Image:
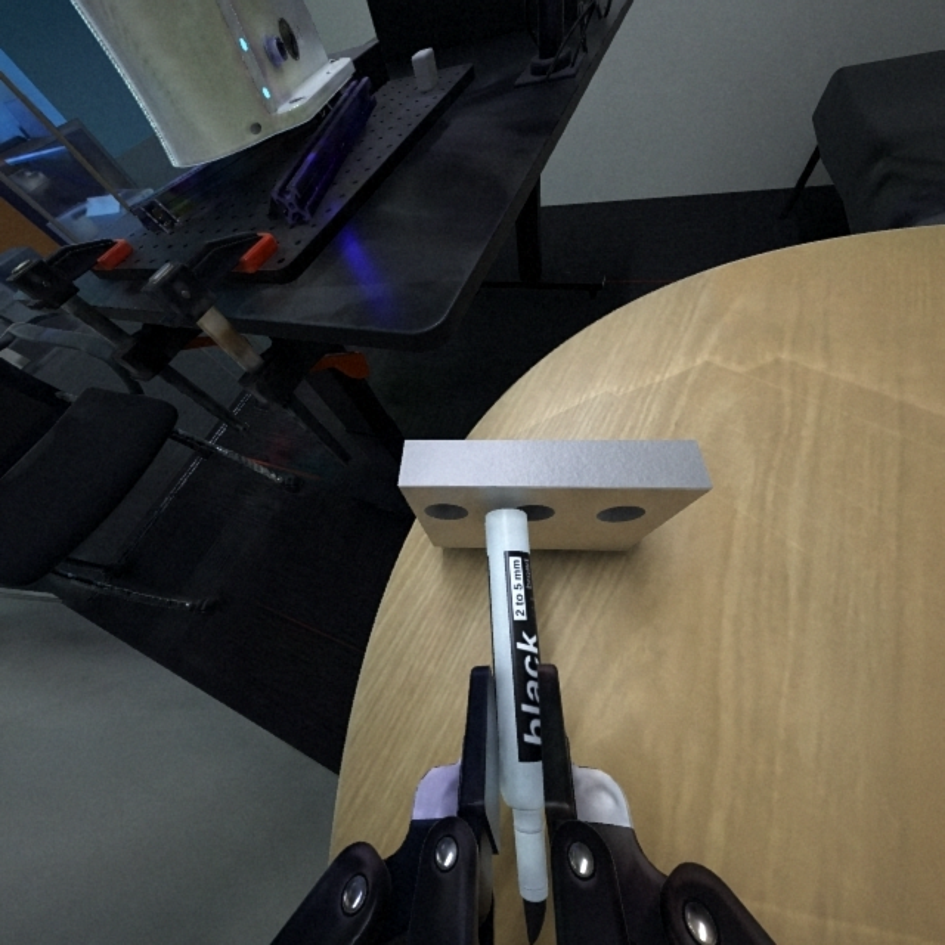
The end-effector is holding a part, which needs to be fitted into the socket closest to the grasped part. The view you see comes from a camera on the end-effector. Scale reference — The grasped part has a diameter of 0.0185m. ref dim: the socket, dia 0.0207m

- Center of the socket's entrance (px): (531, 513)
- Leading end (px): (505, 516)
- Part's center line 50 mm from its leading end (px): (515, 643)
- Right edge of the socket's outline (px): (554, 513)
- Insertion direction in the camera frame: [0.03, -0.88, 0.47]
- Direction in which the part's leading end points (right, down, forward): [-0.02, -0.87, 0.48]
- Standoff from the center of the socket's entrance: 3.7 mm
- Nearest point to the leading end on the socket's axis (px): (532, 521)
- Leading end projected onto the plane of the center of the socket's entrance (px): (505, 508)
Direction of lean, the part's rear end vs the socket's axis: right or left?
Right
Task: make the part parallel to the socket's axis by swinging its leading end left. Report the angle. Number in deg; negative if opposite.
-3.2
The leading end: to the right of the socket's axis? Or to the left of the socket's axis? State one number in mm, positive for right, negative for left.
-11.8
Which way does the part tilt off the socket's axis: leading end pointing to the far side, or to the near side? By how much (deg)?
Far side, 0.6°
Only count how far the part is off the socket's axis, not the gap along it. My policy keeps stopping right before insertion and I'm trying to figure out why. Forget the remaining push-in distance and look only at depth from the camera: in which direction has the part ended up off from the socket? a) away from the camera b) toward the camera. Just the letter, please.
b
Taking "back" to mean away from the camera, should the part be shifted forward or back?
back
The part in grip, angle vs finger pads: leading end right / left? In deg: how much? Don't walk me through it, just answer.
Right, 0.7°
